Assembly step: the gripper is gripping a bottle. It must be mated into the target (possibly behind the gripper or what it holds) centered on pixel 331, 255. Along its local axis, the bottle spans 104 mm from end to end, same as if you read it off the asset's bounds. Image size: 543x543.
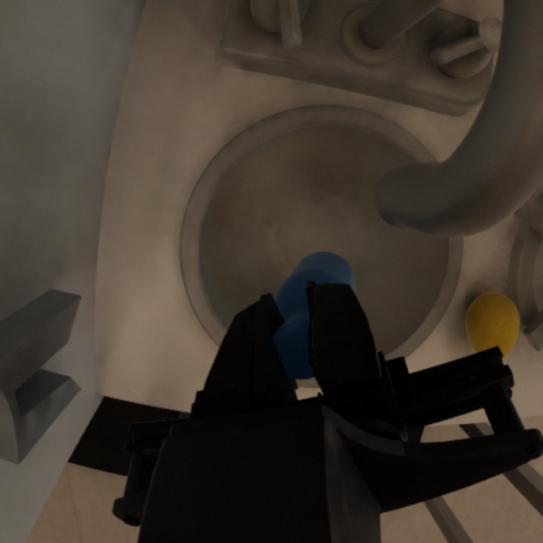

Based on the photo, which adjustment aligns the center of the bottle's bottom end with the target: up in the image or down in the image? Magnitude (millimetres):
Up, 12 mm
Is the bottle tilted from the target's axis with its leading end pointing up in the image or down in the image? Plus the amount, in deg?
Down, 4°
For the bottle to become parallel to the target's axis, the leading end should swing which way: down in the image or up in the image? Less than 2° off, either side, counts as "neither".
Up
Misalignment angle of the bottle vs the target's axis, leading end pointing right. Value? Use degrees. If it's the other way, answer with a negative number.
14
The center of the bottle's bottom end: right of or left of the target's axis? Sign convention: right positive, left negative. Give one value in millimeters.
-5
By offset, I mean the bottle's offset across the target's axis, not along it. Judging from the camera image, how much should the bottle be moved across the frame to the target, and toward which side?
5 mm toward the right
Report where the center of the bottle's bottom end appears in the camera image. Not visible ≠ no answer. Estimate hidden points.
[323, 281]
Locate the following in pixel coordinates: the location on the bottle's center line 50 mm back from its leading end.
[315, 305]
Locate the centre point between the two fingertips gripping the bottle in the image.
[299, 311]
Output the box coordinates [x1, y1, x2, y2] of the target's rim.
[199, 123, 449, 373]
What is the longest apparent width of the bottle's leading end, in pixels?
62 px
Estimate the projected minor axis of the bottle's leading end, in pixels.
60 px
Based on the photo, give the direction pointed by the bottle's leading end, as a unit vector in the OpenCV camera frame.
[0.02, 0.00, 1.00]
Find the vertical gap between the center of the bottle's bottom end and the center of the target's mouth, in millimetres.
7 mm
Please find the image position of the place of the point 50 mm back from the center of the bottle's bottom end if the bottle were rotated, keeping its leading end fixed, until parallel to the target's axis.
[345, 312]
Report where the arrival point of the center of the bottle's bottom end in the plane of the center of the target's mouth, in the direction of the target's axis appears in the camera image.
[321, 278]
